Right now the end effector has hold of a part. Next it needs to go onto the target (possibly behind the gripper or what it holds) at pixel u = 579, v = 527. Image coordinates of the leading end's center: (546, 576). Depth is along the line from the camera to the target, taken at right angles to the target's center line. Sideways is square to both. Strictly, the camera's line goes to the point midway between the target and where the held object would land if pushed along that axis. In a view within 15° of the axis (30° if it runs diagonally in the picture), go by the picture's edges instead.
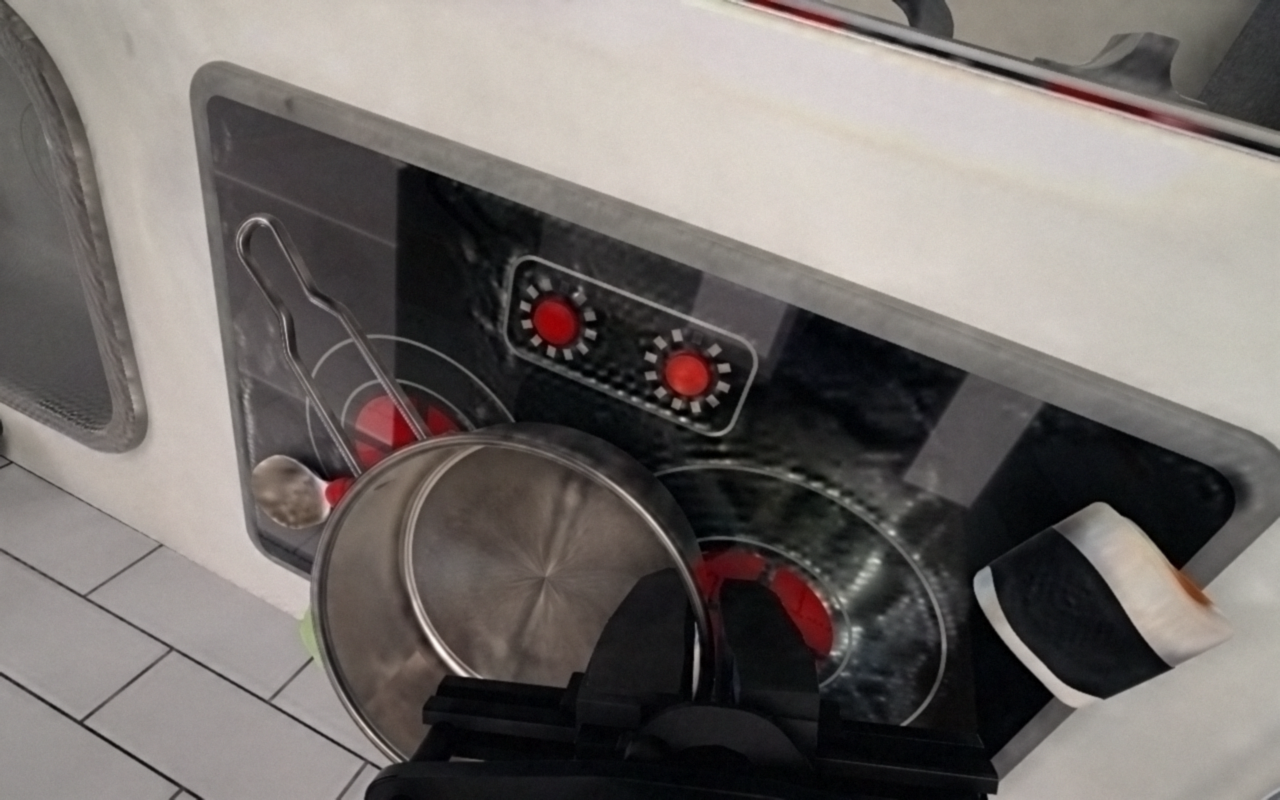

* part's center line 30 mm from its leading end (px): (503, 638)
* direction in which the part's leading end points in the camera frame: [0.19, -0.22, 0.96]
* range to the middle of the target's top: 20.9 cm
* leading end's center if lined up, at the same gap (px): (540, 581)

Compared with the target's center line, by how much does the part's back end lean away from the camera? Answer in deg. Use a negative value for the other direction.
-18

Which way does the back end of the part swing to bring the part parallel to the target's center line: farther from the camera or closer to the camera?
farther

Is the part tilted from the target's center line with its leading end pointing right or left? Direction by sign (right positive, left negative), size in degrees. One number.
-1

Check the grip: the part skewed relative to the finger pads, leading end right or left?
right

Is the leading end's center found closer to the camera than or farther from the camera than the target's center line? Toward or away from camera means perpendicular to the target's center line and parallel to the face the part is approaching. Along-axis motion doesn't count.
closer

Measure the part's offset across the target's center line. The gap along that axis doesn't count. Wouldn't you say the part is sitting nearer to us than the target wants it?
Yes
